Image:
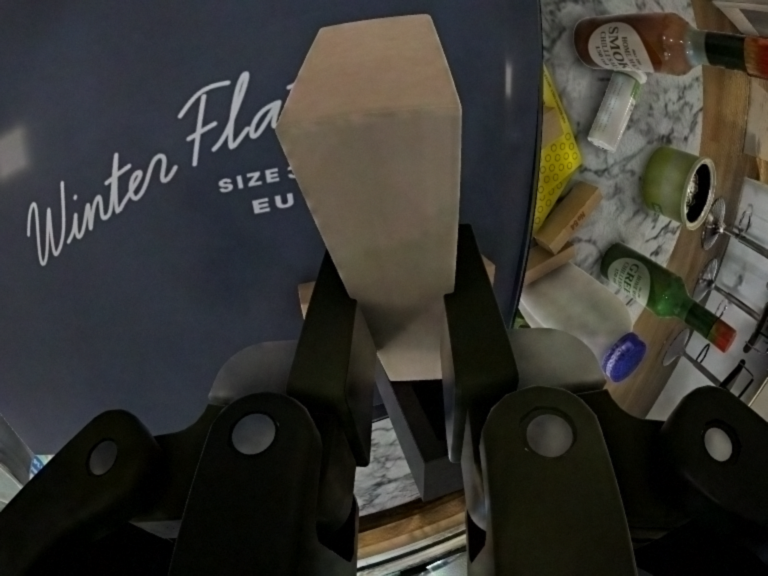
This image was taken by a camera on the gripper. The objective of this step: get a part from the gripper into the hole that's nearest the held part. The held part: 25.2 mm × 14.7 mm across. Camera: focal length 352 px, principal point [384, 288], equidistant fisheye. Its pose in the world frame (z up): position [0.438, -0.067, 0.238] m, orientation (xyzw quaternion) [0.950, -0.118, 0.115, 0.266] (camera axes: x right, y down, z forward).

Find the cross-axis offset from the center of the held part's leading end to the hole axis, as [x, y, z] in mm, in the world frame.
[8.9, -0.9, 2.4]
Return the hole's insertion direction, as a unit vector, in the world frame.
[-0.10, -1.00, 0.00]
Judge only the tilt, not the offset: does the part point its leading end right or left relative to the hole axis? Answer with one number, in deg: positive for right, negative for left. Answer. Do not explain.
1
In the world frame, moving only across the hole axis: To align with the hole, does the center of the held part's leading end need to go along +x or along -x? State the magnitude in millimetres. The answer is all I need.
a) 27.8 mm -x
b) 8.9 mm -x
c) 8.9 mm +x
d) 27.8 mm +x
c
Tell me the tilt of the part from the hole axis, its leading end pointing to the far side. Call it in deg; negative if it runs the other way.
29
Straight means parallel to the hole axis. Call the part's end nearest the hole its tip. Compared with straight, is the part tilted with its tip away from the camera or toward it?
It's tilted with its tip away from the camera.
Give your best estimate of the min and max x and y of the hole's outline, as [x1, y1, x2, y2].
[410, 372, 483, 441]
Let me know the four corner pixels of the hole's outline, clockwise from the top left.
[410, 383], [450, 372], [483, 425], [438, 441]
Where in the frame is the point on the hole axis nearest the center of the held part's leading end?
[449, 333]
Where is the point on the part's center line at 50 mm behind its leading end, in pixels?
[397, 211]
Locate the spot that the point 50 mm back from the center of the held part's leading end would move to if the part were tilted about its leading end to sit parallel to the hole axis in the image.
[409, 145]
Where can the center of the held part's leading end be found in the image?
[416, 335]
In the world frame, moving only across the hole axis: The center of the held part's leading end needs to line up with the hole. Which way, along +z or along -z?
+z
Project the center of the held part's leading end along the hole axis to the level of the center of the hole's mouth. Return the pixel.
[417, 406]
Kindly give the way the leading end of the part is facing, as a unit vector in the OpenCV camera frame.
[0.14, 0.49, 0.86]
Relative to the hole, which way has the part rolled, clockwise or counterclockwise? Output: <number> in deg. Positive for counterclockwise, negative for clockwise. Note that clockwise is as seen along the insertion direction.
-19
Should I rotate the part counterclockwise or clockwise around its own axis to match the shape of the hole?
Counterclockwise
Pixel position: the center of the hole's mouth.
[445, 404]
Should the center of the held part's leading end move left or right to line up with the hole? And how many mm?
Right, 9.1 mm
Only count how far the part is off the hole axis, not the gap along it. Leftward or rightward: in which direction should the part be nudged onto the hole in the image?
Rightward
